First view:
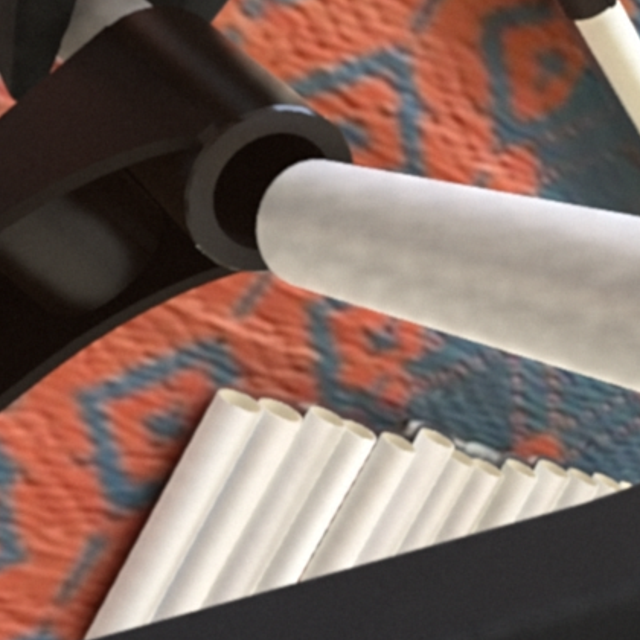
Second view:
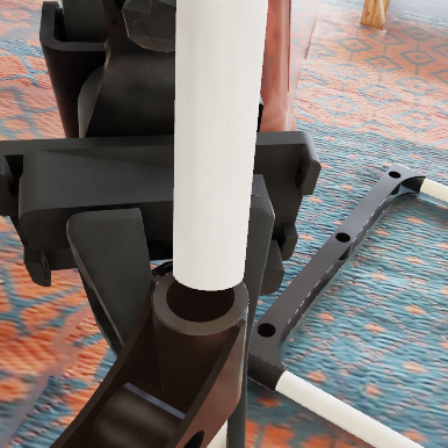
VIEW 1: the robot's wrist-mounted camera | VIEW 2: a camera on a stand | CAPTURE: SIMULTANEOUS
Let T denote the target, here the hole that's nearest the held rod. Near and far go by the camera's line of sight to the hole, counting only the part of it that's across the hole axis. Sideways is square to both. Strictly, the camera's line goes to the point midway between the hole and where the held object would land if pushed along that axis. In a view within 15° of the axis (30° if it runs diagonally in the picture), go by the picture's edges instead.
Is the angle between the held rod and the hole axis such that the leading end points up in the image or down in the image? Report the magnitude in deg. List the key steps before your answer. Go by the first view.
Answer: Leading end at (314, 224)
30 mm back along its center line: (492, 267)
If it were straight, that would be at (459, 357)
The difference has a component of 87.7 px up in the image
At about 11.29 px/mm, that's 87.7 / 11.29 = 7.8 mm
Its rear end leans asin(7.8 / 30) = 15° that way, so its leading end points down in the image
Answer: down, 15°
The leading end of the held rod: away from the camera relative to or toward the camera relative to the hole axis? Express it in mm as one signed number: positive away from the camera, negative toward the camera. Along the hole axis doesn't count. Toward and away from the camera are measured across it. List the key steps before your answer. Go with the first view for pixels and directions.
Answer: The first view: leading end at (314, 224), hole at (273, 191)
The second view: leading end at (208, 272), hole at (200, 296)
Let g be the gap along the axis, d the offset away from the first view's camera, and s the offset downward in the first view
s ≈ -0.4 mm
In the first view it looks 5.3 mm out along the axis: 0.55 g + 0.83 d = 5.3
In the second view it looks 4.6 mm out along the axis: 0.67 g - 0.39 d - 0.63 s = 4.6
Solving: g = 7.4 mm, d = 1.5 mm
Answer: 1.5
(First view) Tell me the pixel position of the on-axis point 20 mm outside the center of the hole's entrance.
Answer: (358, 269)
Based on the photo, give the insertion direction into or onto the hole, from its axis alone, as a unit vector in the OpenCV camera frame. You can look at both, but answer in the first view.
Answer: [-0.56, -0.40, 0.73]
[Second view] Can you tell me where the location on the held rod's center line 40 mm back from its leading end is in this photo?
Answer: (220, 47)
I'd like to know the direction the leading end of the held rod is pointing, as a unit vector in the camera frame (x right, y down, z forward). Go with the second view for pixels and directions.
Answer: [-0.13, 0.86, 0.49]
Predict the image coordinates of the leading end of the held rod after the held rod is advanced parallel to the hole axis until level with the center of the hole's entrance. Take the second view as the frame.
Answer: (208, 297)
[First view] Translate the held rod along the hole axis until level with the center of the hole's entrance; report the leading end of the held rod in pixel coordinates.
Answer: (284, 197)
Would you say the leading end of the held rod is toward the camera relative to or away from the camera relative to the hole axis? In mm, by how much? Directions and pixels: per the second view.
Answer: toward, 0.4 mm
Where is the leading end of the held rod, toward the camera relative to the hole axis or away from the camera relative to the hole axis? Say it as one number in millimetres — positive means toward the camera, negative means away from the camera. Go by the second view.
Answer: 0.4
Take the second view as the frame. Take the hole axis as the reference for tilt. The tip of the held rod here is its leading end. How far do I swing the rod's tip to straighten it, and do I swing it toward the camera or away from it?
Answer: 16°, away from the camera
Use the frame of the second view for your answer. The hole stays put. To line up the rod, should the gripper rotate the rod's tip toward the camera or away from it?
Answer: Rotate the tip 16° away from the camera.
